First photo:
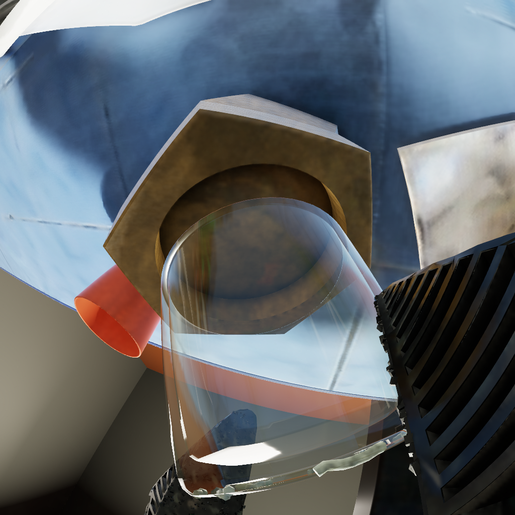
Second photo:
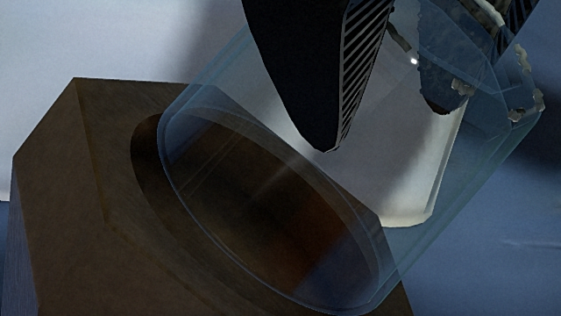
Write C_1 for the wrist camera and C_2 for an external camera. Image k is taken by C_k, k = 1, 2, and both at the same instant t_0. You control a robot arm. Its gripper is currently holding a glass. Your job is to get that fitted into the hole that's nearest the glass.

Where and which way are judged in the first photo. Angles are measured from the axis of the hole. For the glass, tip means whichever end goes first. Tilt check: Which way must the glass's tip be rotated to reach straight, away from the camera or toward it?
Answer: The tip must be rotated 2° away from the camera.

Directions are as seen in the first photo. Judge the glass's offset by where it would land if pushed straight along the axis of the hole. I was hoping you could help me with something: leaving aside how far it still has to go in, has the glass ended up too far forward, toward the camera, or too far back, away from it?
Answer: back

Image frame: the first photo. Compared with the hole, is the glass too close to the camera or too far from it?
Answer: Too far

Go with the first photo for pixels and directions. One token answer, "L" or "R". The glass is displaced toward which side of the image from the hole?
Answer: L
